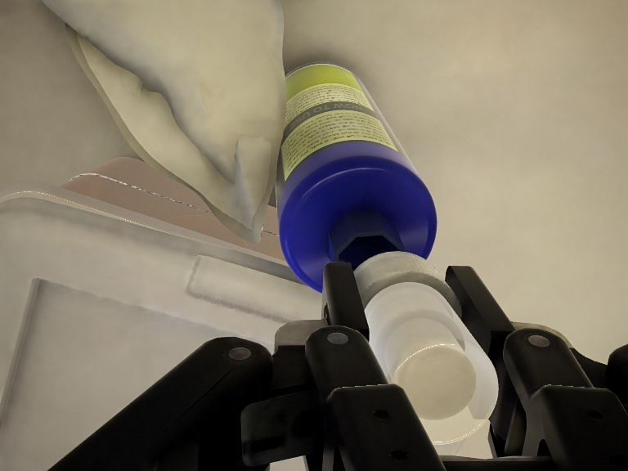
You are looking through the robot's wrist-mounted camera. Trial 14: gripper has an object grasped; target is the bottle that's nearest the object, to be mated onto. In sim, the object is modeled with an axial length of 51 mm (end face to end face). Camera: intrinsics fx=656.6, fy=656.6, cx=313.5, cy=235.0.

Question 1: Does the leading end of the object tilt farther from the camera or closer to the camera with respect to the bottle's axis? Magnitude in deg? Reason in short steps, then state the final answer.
If it were straight, the object would be seen about 35° from end-on
It's seen about 22° from end-on
Its tail end leans 35 - 22 = 13° closer to the camera, so its leading end points farther from the camera
=> 13 degrees farther

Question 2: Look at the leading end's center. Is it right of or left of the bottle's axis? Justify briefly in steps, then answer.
Leading end at (394, 302), bottle at (369, 263)
Gap along the axis ≈ 22.5 mm
Pushed straight on, it lands at (378, 260)
Its miss has a component of 9.8 px right
Scale that way ≈ 3.44 px/mm
Offset = 9.8 / 3.44 = 2.8 mm
=> right
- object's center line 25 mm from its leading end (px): (413, 340)
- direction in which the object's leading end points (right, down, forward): [-0.06, -0.24, 0.97]
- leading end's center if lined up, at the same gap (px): (383, 305)
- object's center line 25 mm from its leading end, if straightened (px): (415, 362)
